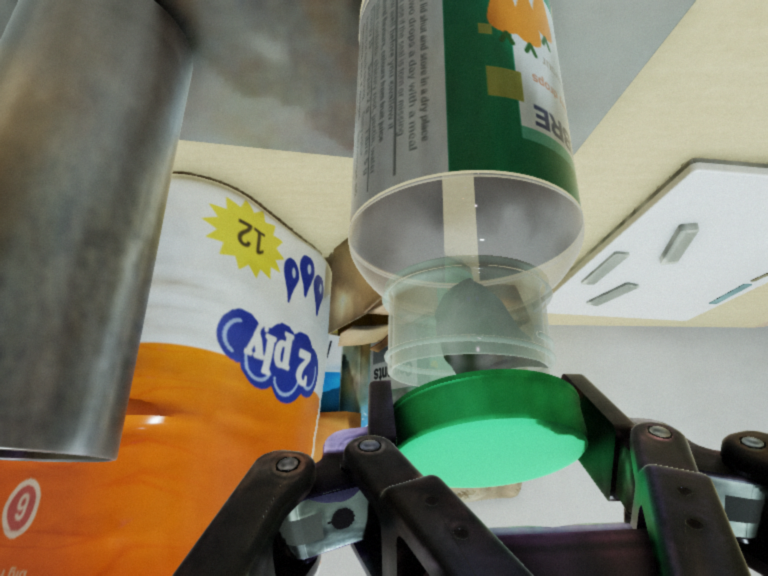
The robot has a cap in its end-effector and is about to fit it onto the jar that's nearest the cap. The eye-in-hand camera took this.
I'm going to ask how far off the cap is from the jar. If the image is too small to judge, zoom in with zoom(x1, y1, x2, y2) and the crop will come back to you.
zoom(360, 240, 690, 570)
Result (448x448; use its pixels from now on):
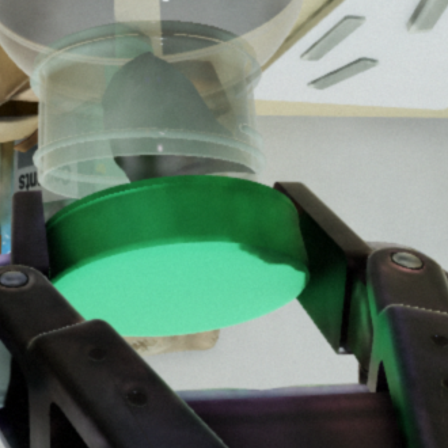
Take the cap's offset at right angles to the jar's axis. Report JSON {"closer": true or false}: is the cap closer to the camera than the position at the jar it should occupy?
{"closer": false}
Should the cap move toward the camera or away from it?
toward
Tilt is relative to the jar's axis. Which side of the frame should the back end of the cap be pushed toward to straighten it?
Left
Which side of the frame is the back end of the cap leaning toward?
Right
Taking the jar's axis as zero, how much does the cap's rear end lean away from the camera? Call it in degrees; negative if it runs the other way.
-15
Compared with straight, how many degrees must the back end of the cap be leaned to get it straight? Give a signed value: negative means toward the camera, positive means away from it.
+15°
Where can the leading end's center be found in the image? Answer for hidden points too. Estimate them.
(164, 238)
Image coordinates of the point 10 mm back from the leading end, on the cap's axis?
(172, 280)
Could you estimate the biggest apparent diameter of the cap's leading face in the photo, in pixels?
262
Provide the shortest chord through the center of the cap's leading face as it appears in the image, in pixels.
106
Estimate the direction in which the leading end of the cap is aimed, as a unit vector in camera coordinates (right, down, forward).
[-0.04, -0.78, 0.62]
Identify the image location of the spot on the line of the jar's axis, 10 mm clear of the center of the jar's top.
(149, 225)
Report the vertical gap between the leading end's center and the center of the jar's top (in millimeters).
12.5
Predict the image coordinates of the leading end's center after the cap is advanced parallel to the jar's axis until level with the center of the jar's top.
(162, 184)
